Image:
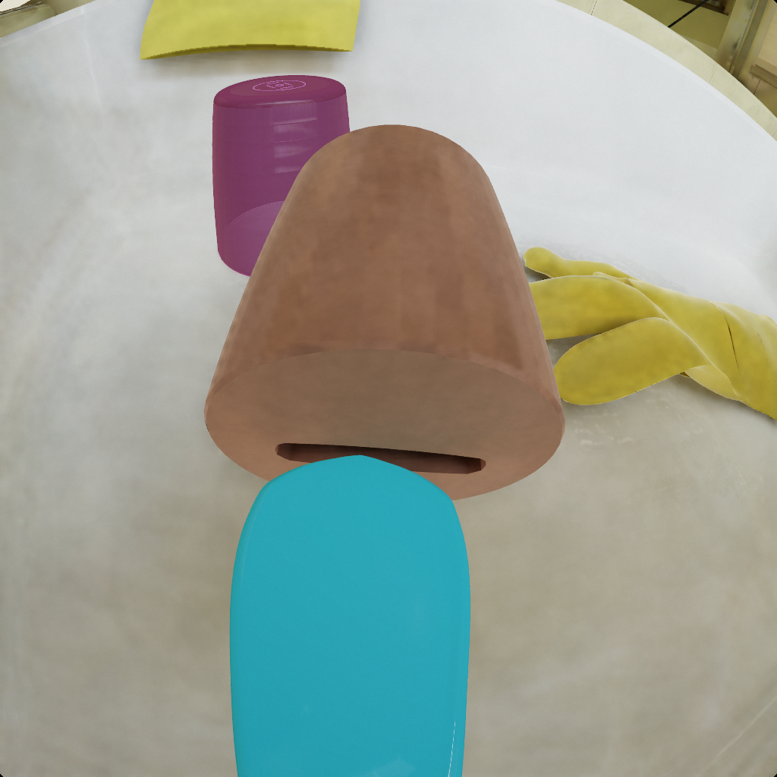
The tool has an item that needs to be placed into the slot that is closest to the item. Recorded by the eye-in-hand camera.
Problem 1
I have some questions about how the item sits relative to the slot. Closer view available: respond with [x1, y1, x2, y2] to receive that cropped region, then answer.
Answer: [120, 317, 580, 777]
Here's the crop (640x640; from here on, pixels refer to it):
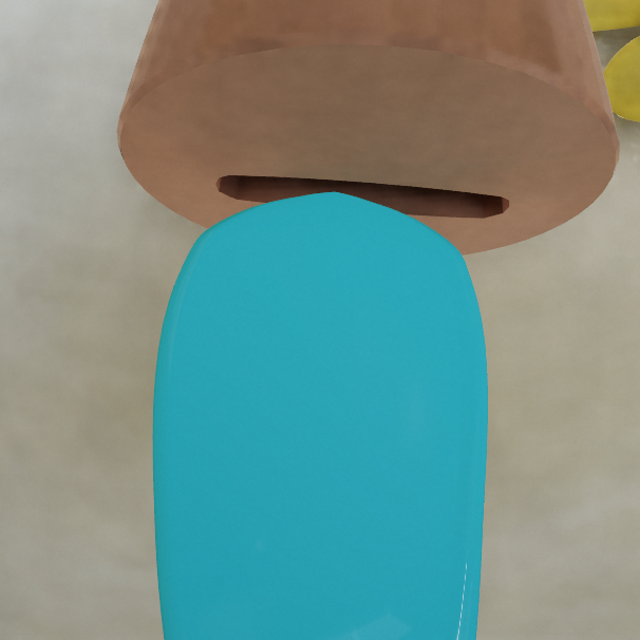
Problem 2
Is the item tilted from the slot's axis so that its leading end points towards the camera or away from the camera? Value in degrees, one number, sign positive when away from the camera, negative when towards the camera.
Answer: 8.3
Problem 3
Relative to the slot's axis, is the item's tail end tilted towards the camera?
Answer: yes
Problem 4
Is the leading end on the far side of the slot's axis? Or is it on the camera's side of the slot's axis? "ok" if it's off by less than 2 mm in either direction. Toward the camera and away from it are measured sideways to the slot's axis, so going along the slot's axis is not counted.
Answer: ok
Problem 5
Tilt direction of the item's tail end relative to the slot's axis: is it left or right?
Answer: right
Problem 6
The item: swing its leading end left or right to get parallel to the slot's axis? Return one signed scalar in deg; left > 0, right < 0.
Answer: -1.9
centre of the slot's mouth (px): (366, 198)
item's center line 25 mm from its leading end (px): (324, 496)
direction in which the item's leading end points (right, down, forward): [-0.01, -0.76, 0.65]
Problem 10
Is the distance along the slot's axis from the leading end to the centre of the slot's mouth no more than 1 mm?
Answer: yes
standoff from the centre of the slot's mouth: 0.09 cm
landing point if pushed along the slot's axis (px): (332, 194)
